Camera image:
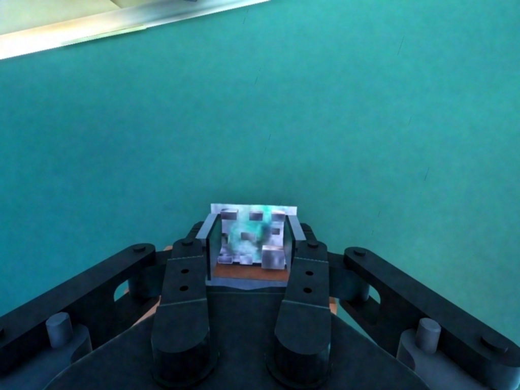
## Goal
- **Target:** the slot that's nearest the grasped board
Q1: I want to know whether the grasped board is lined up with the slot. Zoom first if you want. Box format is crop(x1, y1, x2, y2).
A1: crop(150, 150, 330, 330)
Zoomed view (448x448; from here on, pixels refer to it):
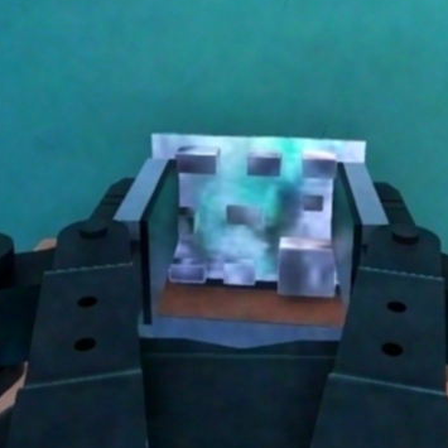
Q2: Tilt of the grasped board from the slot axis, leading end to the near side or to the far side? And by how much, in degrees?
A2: 0°
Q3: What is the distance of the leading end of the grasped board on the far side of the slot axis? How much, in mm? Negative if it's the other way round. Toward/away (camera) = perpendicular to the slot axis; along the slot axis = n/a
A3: -8
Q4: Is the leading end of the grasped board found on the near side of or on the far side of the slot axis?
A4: near side
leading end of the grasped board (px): (254, 286)
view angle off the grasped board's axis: 61°
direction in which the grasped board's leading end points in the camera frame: [-0.02, 0.97, 0.24]
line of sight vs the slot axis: 62°
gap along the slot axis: 2 mm
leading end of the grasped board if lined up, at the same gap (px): (268, 272)
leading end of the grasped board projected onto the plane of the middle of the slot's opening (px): (254, 293)
